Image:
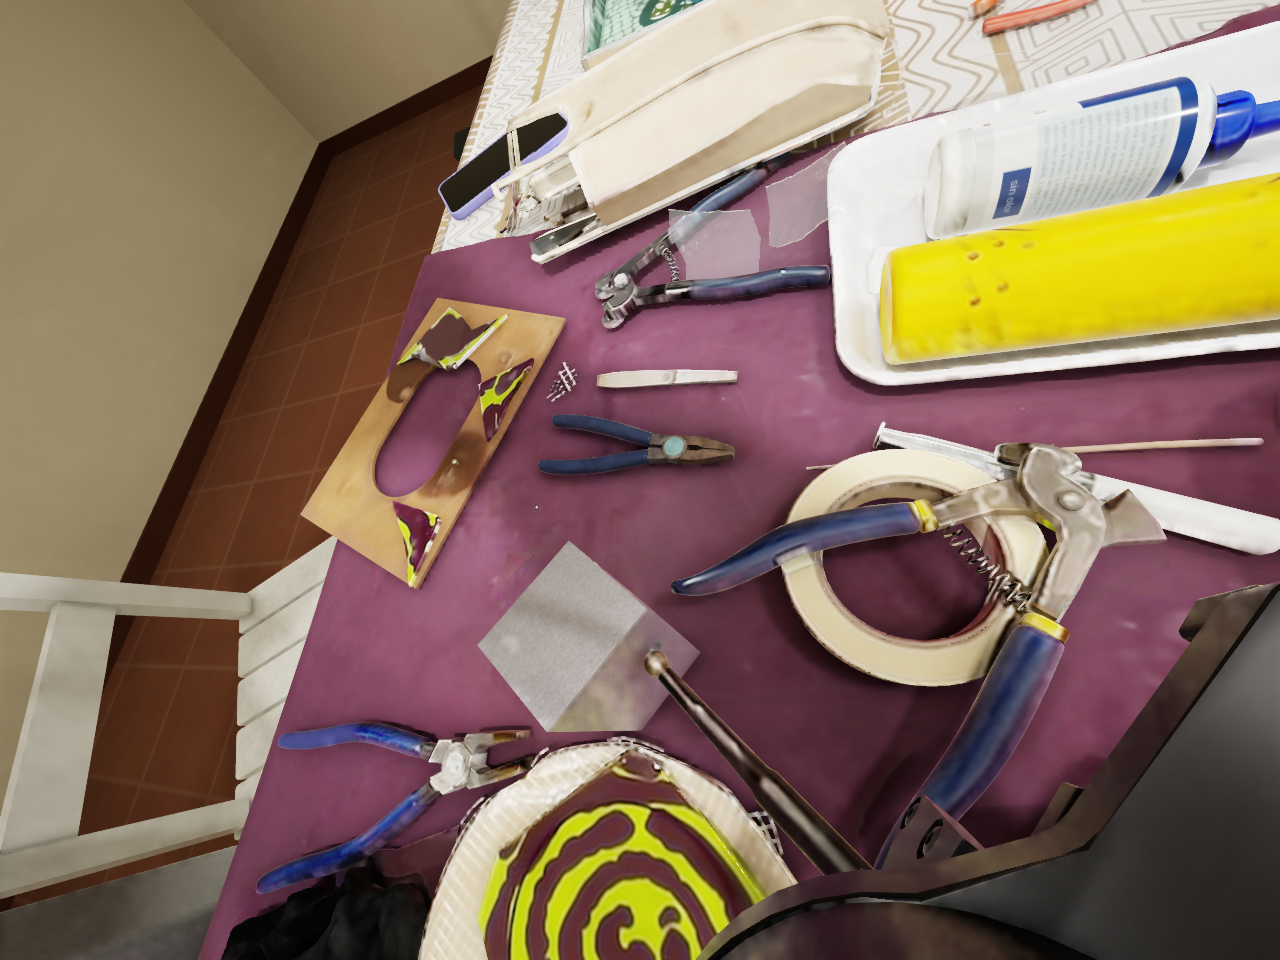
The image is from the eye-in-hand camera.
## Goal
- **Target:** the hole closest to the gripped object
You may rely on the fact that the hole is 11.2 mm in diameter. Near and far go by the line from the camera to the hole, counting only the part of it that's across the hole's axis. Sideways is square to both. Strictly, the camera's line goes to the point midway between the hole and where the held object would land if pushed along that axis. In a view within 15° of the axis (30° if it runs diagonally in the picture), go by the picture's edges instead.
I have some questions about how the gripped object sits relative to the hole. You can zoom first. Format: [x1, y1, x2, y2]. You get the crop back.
[590, 600, 730, 740]
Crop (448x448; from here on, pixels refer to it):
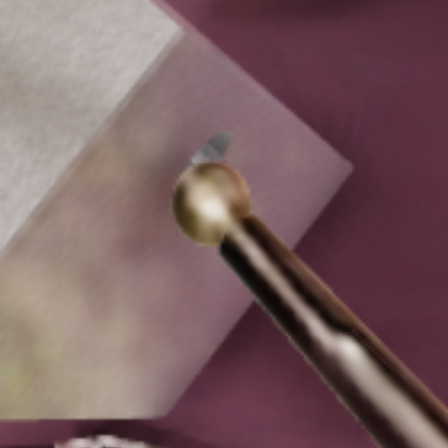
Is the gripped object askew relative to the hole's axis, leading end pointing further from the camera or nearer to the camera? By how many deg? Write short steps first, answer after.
If it were straight, the gripped object would be seen about 74° from end-on
It's seen about 61° from end-on
Its rear end leans 74 - 61 = 13° nearer to the camera, so its leading end points further from the camera
=> further, 13°
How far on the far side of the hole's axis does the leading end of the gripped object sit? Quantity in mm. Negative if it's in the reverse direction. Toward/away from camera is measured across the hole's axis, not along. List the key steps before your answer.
Leading end at [186, 176], hole at [202, 166]
Gap along the axis ≈ 2.3 mm
Pushed straight in, it lands at [173, 164]
Its miss has a component of 23.9 px nearer to the camera
Scale that way ≈ 2.37 px/mm
Offset = 23.9 / 2.37 = 10.1 mm
=> -10.1
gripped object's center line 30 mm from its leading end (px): [360, 362]
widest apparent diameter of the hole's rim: 91 px
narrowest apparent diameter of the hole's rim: 25 px
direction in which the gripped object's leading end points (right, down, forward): [-0.61, -0.41, 0.68]
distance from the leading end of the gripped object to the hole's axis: 10.3 mm
